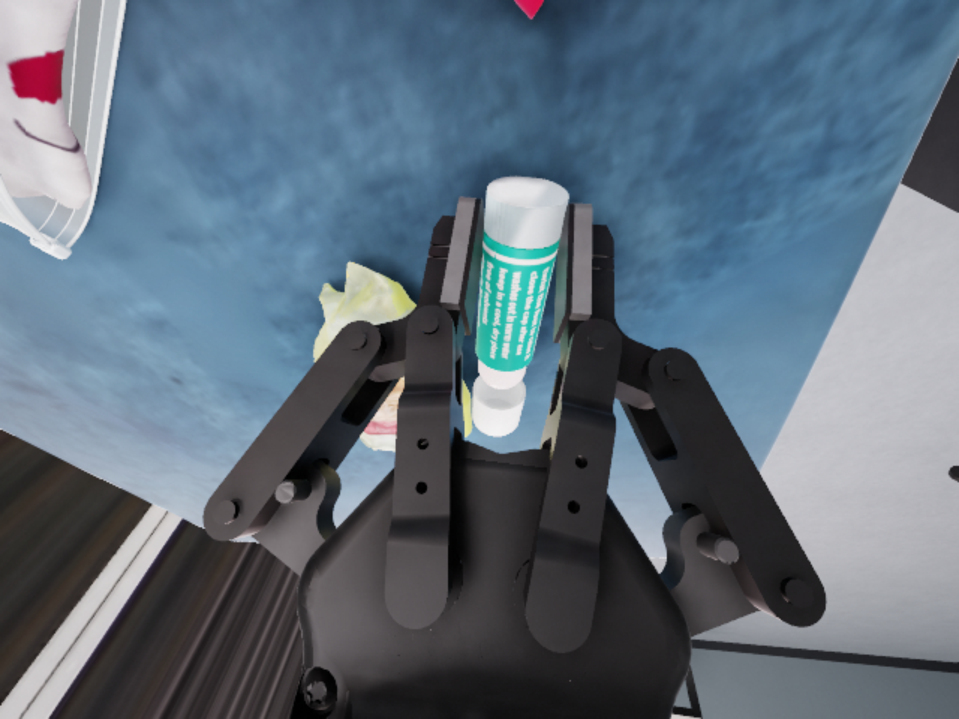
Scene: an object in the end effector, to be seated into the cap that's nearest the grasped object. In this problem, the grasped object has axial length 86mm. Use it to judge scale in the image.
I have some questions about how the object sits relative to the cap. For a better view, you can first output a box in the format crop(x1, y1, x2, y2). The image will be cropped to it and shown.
crop(380, 200, 630, 450)
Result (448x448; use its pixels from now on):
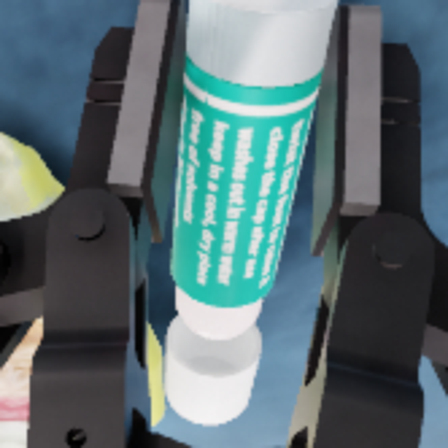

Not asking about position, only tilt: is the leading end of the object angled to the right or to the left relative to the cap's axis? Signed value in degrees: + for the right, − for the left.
-1

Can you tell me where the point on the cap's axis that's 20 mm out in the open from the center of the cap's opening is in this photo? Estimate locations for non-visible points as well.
[221, 287]

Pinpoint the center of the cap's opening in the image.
[214, 338]

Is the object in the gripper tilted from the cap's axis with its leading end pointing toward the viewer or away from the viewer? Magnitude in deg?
0°

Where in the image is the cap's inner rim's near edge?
[210, 371]

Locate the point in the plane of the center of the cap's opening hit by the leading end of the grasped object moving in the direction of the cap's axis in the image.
[213, 332]

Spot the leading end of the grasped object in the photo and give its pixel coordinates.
[216, 313]

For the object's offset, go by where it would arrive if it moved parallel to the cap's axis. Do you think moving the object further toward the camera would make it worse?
No

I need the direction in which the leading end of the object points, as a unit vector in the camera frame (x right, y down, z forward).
[-0.06, 0.70, 0.72]
